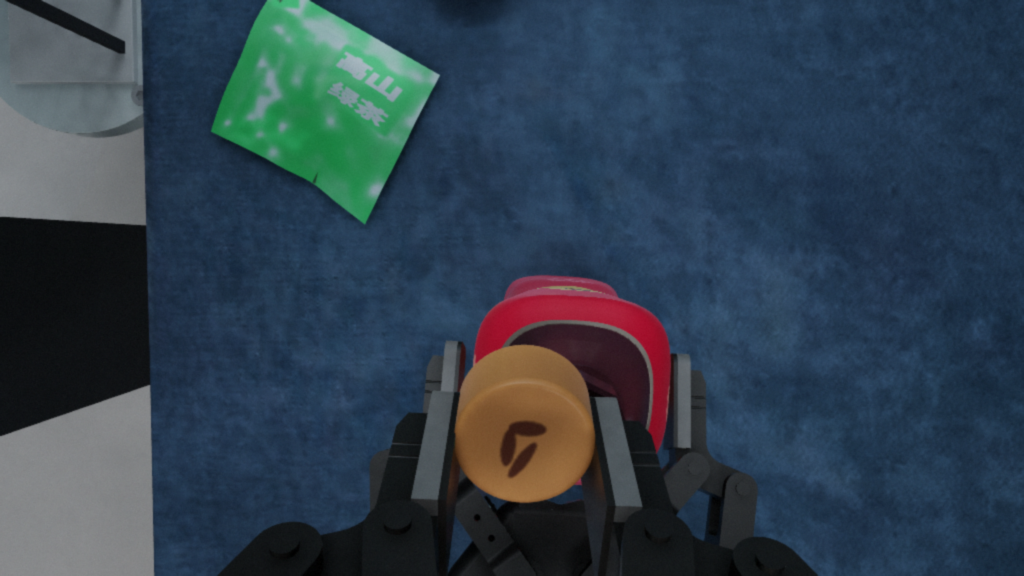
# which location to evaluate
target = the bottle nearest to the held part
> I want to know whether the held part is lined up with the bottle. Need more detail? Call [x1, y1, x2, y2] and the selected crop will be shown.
[360, 186, 750, 576]
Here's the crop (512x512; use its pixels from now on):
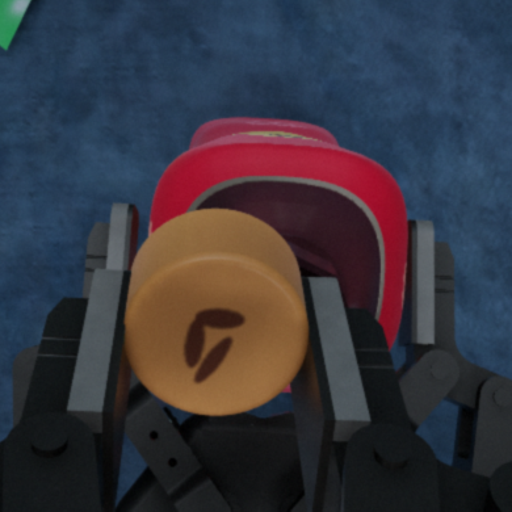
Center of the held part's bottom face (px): (215, 286)
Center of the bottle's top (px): (287, 319)
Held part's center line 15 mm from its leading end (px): (215, 330)
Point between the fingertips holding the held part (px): (213, 337)
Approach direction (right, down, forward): [0.04, -0.05, 1.00]
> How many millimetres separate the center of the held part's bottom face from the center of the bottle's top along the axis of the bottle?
Hard to tell when looking along the axis: about 6 to 26 mm. A side view would settle it.
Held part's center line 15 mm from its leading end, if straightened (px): (212, 306)
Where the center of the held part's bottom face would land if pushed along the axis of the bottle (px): (216, 274)
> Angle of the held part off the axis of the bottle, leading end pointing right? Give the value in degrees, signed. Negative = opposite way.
-2
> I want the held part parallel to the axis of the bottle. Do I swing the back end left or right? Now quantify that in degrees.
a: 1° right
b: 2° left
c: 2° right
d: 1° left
b
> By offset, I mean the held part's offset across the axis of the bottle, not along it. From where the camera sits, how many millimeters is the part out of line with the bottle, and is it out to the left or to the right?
13 mm, to the left
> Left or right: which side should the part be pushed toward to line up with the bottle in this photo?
right
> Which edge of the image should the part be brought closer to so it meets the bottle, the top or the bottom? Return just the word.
bottom
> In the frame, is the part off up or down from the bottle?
up
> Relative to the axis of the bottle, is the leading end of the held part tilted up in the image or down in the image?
Up
